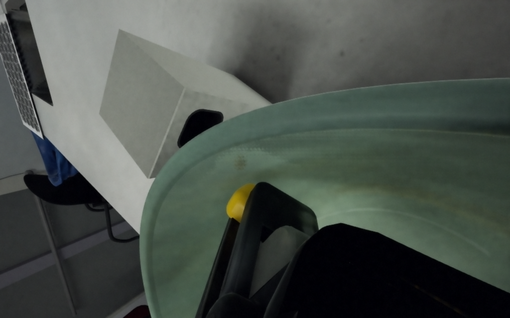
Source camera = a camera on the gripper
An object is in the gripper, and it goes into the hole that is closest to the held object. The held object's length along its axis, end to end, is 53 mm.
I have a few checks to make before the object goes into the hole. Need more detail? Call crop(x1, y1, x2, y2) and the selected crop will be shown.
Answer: crop(80, 70, 270, 260)
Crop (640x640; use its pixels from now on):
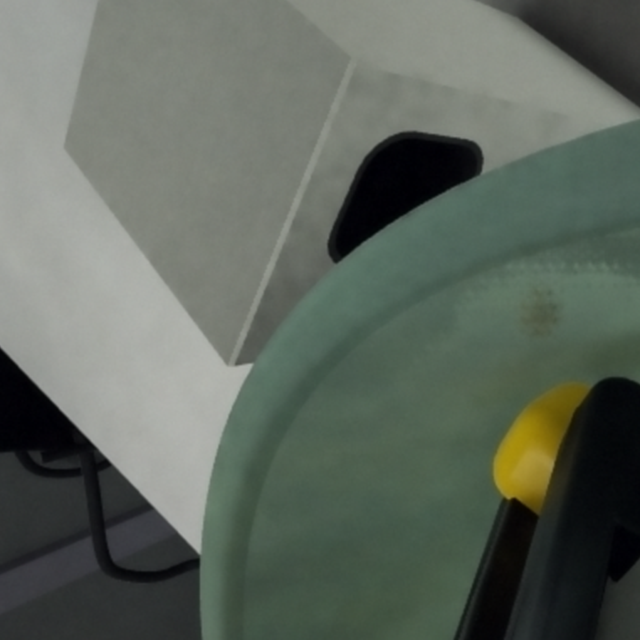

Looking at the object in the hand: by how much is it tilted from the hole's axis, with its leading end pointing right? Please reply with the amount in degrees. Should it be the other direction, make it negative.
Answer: -6

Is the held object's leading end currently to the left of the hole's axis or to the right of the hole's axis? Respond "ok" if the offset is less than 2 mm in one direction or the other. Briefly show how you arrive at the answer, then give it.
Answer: Leading end at (524, 418), hole at (410, 203)
Gap along the axis ≈ 29.8 mm
Pushed straight in, it lands at (356, 241)
Its miss has a component of 64.2 px left
Scale that way ≈ 8.58 px/mm
Offset = 64.2 / 8.58 = 7.5 mm
Final answer: left

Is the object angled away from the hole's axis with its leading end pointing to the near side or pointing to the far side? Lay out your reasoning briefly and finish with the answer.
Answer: Leading end at (524, 418)
10 mm back along its center line: (601, 484)
If it were straight, that would be at (593, 491)
The difference has a component of 2.8 px to the far side
At about 2.03 px/mm, that's 2.8 / 2.03 = 1.4 mm
Its back end leans asin(1.4 / 10) = 8° that way, so its leading end points to the near side
Final answer: near side
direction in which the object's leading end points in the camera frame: [-0.77, -0.60, 0.22]
